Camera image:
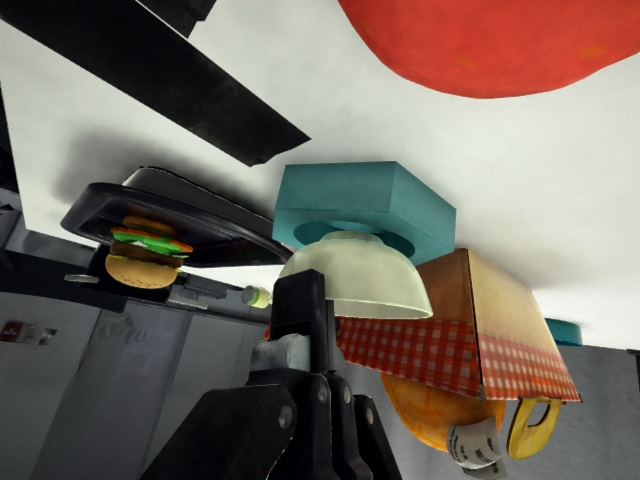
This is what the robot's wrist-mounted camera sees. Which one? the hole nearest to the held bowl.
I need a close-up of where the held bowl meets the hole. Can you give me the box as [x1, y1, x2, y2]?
[220, 160, 490, 430]
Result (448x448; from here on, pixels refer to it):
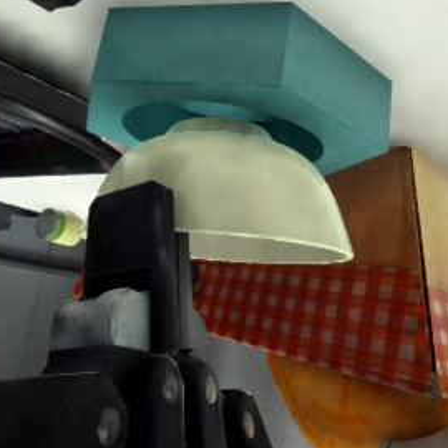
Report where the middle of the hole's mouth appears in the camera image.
[219, 140]
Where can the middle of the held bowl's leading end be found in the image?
[218, 134]
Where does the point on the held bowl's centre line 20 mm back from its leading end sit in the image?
[215, 193]
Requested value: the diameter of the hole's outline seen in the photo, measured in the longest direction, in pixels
205
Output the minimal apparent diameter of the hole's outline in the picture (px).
62
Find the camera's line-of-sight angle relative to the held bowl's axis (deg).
72
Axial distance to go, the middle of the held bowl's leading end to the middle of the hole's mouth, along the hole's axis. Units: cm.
0.44 cm
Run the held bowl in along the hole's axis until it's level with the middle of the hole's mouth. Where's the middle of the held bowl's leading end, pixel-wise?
[220, 121]
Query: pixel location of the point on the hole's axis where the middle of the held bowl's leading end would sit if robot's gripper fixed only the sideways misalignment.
[217, 152]
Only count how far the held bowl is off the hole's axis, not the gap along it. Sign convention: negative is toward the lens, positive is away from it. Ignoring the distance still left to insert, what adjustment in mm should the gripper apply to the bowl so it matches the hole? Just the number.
21.4
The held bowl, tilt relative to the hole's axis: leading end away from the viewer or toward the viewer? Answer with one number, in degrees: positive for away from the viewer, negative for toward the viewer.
0
